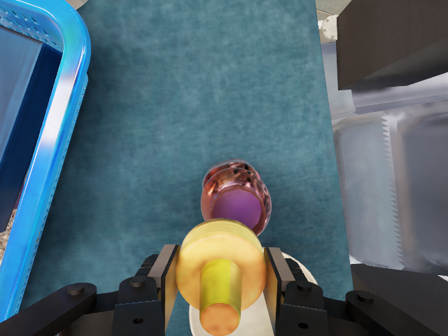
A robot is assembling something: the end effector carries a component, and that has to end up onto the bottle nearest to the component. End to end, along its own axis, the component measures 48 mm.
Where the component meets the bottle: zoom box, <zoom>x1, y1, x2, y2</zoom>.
<zoom>120, 126, 330, 336</zoom>
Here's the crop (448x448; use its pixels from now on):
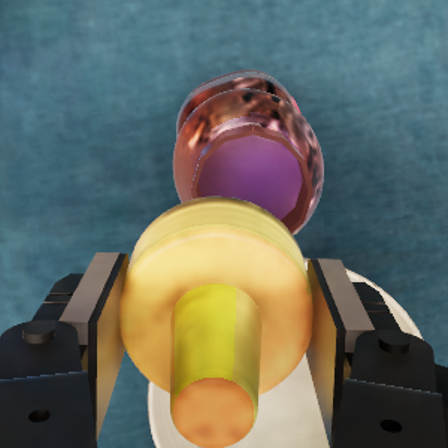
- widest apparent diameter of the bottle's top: 121 px
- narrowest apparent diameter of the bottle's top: 118 px
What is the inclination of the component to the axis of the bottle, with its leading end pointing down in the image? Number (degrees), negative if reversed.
-8
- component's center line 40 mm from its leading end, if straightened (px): (215, 353)
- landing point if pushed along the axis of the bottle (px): (218, 230)
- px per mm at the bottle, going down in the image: 3.4
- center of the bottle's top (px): (252, 190)
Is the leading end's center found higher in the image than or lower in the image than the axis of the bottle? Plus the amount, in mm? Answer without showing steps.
lower, 12 mm
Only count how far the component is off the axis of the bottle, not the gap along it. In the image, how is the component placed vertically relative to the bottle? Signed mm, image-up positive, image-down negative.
-12 mm
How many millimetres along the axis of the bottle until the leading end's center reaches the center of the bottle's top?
Hard to tell from nearly end-on: probably 34 to 55 mm. A side view would settle it.
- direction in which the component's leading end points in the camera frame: [0.01, -0.21, 0.98]
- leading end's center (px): (217, 276)
